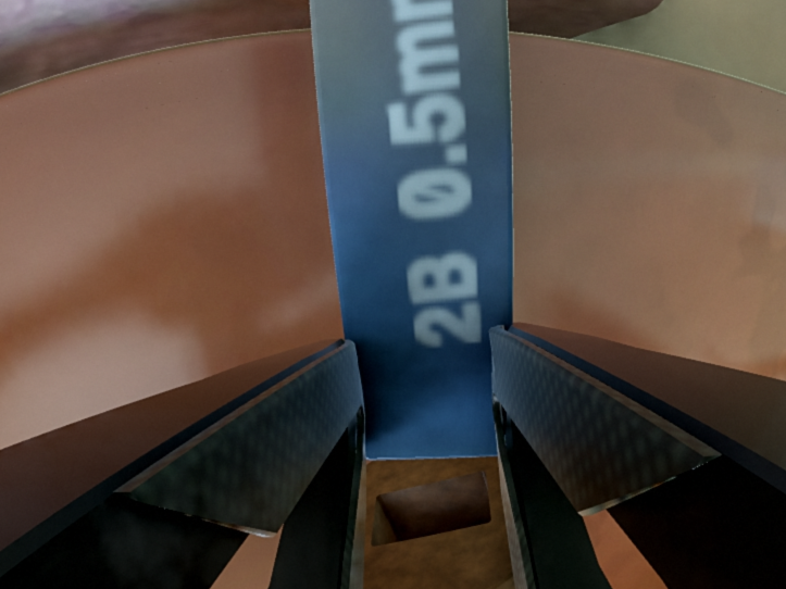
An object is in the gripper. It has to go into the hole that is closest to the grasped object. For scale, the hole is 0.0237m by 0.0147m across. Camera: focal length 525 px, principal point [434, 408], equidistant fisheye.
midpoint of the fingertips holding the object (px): [430, 380]
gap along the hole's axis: 19.9 mm
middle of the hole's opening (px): [429, 508]
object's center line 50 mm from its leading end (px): [416, 113]
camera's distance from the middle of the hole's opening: 10.4 cm
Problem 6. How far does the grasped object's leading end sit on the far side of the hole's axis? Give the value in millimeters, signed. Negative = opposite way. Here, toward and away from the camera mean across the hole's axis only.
-6.0
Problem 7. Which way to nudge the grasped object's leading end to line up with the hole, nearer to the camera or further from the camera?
further
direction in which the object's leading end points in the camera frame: [0.05, 0.85, 0.52]
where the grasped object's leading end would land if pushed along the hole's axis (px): [466, 515]
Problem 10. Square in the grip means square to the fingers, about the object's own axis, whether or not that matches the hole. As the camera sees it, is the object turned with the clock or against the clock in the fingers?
with
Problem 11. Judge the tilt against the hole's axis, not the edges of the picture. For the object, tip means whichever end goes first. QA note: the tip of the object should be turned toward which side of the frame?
Right
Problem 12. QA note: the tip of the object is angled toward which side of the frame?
Left
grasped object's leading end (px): [436, 434]
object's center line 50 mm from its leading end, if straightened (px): [323, 133]
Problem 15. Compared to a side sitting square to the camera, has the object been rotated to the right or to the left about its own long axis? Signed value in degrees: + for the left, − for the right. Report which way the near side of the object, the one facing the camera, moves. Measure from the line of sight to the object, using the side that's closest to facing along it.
3
